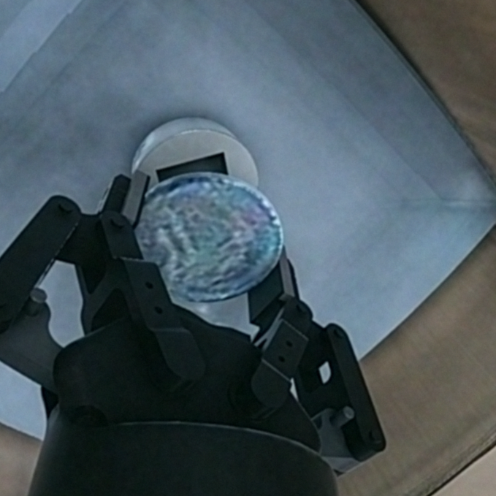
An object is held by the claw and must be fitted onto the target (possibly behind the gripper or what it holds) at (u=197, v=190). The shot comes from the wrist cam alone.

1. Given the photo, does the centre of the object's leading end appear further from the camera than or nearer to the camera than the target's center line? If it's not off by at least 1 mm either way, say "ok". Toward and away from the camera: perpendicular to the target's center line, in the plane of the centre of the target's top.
Further
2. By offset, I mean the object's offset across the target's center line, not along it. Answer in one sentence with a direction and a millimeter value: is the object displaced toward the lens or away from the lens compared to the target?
It is displaced 7 mm away from the lens.
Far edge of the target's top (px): (216, 240)
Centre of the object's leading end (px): (203, 239)
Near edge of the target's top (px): (175, 134)
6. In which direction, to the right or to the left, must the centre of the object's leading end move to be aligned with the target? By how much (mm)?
Right, 5 mm
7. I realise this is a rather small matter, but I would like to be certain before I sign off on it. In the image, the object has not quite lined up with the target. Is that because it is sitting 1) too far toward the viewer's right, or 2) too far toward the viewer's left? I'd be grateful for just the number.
2
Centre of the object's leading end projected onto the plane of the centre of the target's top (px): (191, 206)
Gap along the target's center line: 28 mm
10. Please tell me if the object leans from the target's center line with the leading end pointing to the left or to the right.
Right
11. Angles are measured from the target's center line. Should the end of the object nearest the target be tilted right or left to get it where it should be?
left
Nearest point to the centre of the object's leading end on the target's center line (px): (210, 223)
